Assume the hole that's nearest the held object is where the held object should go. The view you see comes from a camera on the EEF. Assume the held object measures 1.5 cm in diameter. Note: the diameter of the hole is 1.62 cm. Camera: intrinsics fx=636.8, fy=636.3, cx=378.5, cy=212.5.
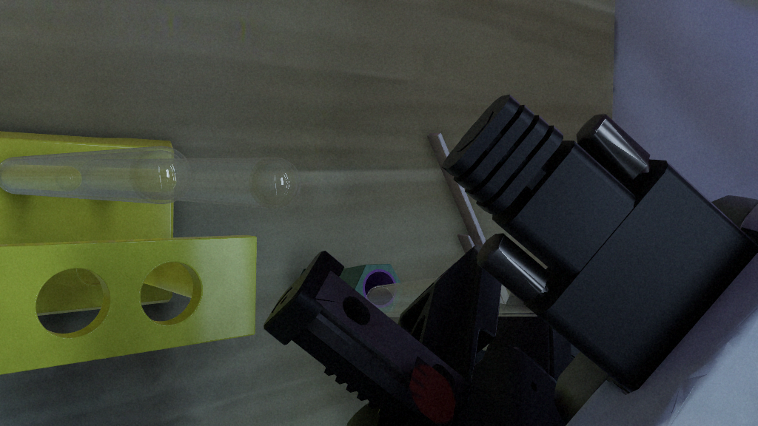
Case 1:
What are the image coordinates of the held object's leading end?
[380, 301]
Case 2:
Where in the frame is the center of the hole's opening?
[379, 288]
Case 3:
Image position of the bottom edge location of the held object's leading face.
[381, 316]
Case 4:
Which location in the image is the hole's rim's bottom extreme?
[381, 305]
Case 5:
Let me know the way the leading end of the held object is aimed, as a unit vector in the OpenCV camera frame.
[-0.28, 0.15, 0.95]
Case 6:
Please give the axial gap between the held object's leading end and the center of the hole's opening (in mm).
3
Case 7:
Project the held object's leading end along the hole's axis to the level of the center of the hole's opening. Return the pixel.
[377, 301]
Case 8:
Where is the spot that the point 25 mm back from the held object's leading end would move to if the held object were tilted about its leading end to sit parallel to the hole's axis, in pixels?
[405, 299]
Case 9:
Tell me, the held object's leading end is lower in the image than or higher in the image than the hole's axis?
lower
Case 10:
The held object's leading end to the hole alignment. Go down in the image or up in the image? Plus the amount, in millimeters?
6 mm up
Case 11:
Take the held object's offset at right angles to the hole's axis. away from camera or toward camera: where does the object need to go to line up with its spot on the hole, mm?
away from camera, 2 mm
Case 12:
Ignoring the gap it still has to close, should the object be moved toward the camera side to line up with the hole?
No
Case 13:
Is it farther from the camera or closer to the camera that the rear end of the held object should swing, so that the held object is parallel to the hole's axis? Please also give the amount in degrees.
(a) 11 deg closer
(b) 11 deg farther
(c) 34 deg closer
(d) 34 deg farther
b
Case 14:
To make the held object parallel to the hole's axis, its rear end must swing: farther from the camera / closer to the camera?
farther
